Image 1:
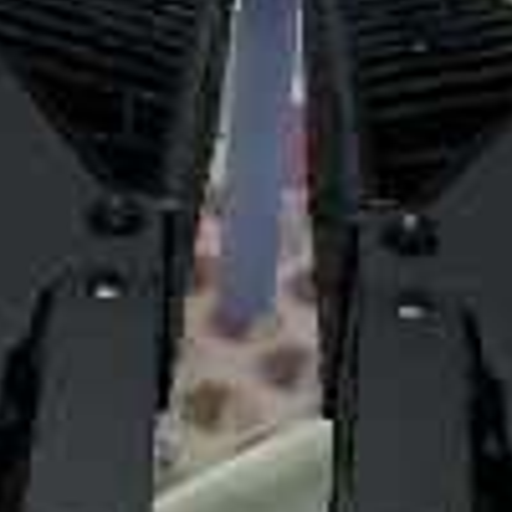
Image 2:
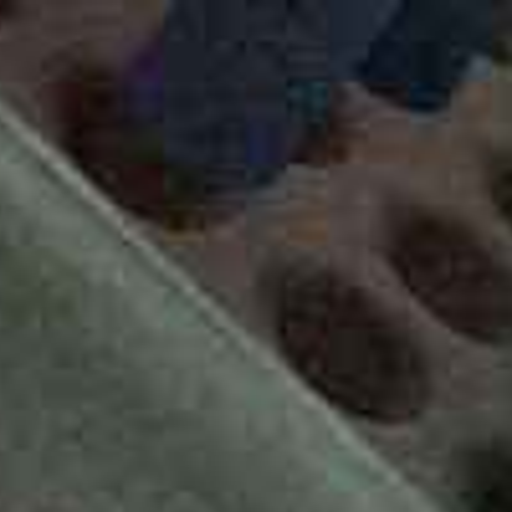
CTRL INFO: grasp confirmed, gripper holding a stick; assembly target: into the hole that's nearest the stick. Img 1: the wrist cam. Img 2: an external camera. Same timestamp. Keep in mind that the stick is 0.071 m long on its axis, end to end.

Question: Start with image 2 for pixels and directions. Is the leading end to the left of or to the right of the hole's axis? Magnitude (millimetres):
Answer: 1.3 mm right

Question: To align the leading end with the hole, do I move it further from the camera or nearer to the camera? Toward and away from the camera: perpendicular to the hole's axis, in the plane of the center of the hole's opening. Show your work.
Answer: Image 2: leading end at (205,124), hole at (148,164)
Image 1: leading end at (244,300), hole at (254,322)
Let g be the gap along the axis, d the offset away from image 2's camera, and s the offset to the right in image 2
s ≈ 1.3 mm
In image 2 it looks 3.3 mm out along the axis: 0.84 g + 0.55 d = 3.3
In image 1 it looks -1.8 mm across the axis (right is positive): -0.85 d + 0.52 s = -1.8
Solving: g = 2.0 mm, d = 2.9 mm
Answer: Nearer

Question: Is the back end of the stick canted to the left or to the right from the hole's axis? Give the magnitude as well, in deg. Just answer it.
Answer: 2 deg right
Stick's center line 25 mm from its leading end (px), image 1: (254,174)
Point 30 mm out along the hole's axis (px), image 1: (266,173)
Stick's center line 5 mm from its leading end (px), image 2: (254,51)
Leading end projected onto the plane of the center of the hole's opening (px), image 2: (188,153)
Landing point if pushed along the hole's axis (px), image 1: (243,309)
